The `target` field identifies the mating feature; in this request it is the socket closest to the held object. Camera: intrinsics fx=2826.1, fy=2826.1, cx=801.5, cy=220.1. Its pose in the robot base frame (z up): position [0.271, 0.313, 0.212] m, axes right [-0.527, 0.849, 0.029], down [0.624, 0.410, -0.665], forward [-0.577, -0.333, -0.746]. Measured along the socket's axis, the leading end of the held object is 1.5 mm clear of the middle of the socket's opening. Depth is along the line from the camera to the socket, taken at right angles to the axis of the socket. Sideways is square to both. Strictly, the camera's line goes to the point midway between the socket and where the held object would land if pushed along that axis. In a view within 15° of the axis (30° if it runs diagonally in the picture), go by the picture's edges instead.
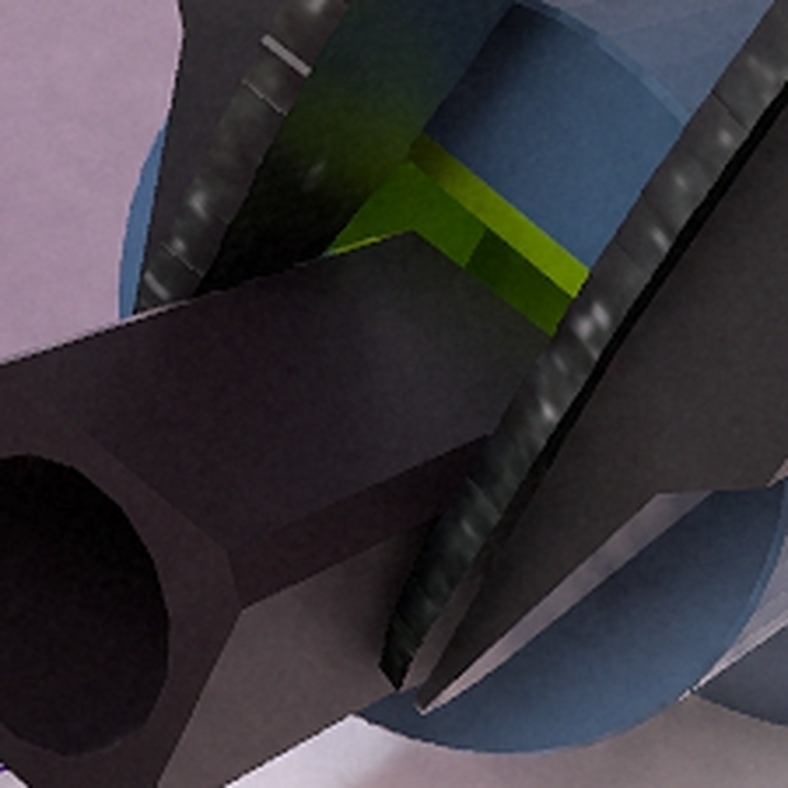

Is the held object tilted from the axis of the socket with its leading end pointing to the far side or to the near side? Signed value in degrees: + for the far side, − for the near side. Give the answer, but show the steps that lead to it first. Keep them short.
If it were straight, the held object would be seen about 36° from end-on
It's seen about 38° from end-on
Its rear end leans 38 - 36 = 2° to the far side, so its leading end points to the near side
Answer: -2
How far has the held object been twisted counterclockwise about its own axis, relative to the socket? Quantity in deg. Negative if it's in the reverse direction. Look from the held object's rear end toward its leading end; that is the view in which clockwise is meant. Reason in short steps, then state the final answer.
Across its leading end, its midline runs from (351, 335) to (574, 514)
Matched to the socket, that would run from (354, 328) to (570, 520)
So it's rolled about 3° counterclockwise
Answer: 3
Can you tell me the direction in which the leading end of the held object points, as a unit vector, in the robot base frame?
[-0.86, 0.03, -0.51]
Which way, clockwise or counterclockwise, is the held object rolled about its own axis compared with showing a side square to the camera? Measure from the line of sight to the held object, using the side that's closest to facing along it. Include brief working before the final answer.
Across its leading end, its midline runs from (351, 335) to (574, 514)
Square to the camera, that would run from (400, 284) to (522, 562)
So it's rolled about 33° counterclockwise
Answer: Counterclockwise
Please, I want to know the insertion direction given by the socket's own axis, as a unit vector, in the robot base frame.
[-0.85, 0.00, -0.52]
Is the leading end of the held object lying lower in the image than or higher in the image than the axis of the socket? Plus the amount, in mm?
Lower, 3.6 mm
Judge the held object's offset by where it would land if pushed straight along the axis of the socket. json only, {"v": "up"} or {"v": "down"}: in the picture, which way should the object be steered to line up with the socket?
{"v": "up"}
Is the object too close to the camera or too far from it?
Too close
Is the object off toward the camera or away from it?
toward
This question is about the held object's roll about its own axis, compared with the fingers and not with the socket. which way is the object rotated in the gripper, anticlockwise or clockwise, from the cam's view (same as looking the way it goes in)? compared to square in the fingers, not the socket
anticlockwise
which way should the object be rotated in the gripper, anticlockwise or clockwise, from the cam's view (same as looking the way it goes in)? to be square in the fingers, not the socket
clockwise
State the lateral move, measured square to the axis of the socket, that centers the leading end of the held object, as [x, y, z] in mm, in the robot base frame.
[-0.7, -3.6, 1.2]
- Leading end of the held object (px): (461, 423)
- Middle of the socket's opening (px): (434, 375)
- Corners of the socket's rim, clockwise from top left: (385, 140), (639, 352), (482, 605), (245, 396)
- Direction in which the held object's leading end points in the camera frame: [0.46, -0.19, 0.87]
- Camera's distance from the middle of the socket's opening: 18.8 cm
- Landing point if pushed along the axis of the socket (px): (473, 417)
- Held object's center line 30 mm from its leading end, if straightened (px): (168, 557)
